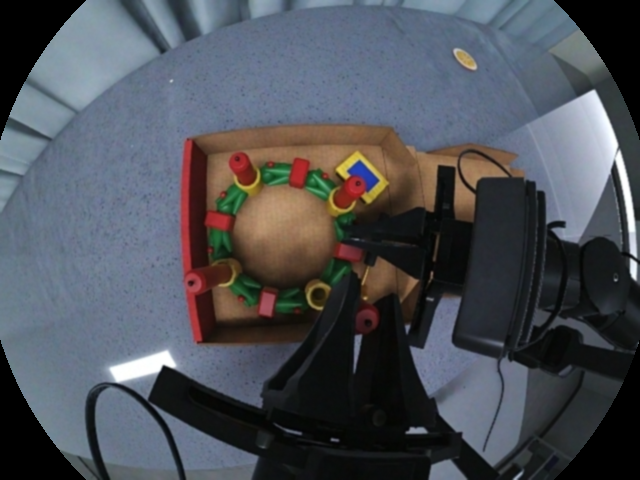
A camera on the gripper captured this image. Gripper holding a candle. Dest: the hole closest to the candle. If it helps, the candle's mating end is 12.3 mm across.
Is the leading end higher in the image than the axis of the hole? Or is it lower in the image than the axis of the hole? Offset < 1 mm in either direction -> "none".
higher

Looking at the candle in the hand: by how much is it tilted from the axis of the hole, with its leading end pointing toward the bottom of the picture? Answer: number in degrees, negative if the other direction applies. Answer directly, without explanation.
-0.3

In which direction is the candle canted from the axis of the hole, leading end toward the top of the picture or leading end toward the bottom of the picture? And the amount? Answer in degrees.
0.3 degrees up

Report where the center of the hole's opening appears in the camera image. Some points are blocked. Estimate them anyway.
x=320, y=296

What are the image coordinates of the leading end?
x=336, y=293

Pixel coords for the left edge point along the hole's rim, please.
x=309, y=296

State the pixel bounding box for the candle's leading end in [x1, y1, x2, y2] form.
[328, 286, 344, 301]

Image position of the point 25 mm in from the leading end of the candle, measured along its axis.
x=344, y=300

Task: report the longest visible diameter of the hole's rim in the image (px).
21

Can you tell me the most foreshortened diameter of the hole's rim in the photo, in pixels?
20

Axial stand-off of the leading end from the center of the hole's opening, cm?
Hard to tell when looking along the axis: about 0.8 to 2.9 cm. A look from the side would help.

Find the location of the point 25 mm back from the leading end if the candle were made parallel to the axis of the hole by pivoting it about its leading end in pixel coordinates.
x=343, y=300

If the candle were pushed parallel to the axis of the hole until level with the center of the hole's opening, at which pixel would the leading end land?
x=331, y=288

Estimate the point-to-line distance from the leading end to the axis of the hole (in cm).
1.1
